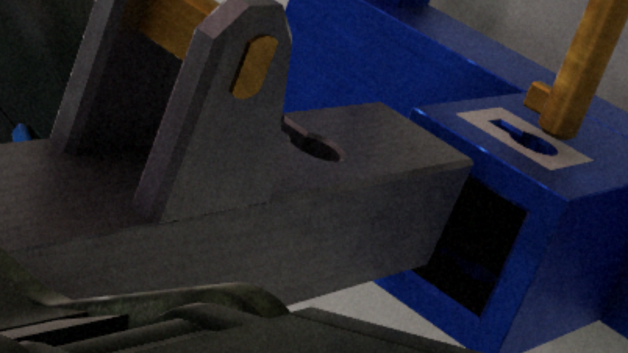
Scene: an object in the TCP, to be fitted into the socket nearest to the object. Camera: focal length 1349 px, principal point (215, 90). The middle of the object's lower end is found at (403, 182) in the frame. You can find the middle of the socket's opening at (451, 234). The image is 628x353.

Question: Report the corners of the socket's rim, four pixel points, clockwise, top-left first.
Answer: (424, 148), (527, 212), (477, 322), (380, 254)
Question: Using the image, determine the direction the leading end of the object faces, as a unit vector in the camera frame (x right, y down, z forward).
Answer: [0.64, -0.06, 0.76]
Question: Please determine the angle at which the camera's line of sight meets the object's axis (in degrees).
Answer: 33°
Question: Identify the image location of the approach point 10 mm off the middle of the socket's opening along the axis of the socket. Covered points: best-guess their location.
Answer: (418, 243)
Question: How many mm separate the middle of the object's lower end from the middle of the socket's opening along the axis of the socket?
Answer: 11.1 mm
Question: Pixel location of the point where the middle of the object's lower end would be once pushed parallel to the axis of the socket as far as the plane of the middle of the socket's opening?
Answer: (440, 175)
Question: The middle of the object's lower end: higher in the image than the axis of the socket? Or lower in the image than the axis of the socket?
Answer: Higher
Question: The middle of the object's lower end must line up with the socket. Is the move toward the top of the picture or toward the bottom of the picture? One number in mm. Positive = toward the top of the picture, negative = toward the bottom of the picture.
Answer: -10.1
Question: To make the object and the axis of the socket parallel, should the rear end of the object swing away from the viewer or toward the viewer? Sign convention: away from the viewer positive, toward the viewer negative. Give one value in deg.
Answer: +1
